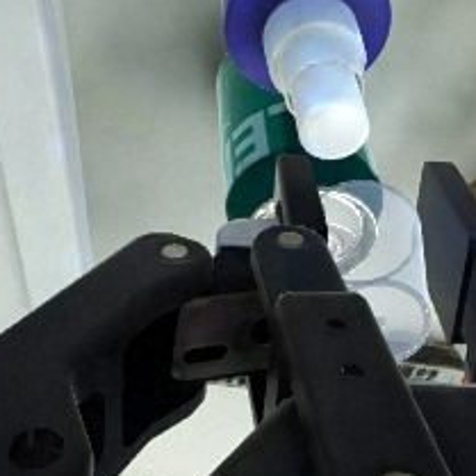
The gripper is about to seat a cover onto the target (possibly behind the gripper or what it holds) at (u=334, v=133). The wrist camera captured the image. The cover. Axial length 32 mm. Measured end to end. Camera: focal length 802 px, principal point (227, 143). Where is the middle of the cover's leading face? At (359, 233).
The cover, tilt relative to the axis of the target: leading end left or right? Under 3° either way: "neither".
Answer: neither
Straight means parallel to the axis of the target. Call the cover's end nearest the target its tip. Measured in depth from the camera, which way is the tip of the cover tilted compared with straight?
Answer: Away from the camera
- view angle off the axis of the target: 39°
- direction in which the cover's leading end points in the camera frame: [0.04, -0.42, 0.91]
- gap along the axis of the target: 34.4 mm
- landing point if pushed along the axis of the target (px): (334, 134)
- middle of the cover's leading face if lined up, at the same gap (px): (359, 231)
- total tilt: 15°
